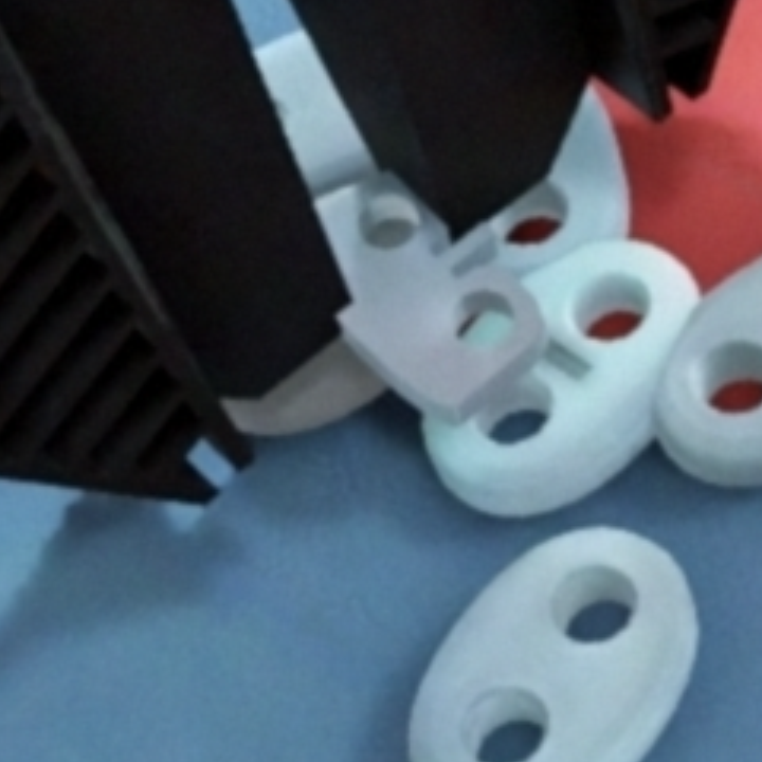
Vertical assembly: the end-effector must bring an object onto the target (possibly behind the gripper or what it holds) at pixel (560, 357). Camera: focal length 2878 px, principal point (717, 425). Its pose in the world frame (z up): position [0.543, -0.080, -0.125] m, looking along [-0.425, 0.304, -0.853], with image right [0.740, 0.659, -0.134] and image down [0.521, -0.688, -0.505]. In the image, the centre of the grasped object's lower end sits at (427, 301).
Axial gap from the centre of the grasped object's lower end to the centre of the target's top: 2.7 mm
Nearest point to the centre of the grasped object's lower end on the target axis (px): (553, 336)
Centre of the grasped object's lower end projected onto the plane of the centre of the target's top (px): (436, 322)

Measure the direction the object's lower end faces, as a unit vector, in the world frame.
[-0.14, 0.00, -0.99]

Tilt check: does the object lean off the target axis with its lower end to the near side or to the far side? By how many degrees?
Far side, 7°

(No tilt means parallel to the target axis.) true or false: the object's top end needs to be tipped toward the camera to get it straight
false

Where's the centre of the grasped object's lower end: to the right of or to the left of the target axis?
Left

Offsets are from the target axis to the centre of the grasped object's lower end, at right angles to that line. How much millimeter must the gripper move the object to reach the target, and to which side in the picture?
7.3 mm to the right

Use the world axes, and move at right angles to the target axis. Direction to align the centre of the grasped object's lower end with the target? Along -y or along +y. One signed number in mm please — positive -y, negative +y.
-3.3

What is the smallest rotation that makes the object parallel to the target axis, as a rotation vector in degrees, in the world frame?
[0, -8, 0]

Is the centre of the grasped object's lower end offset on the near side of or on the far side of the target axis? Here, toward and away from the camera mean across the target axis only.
Far side

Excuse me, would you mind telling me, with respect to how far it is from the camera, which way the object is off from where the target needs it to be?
Too far from the camera

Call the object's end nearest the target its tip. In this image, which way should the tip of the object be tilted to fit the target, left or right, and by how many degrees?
Right, 4 degrees

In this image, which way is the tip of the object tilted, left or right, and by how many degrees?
Left, 4 degrees
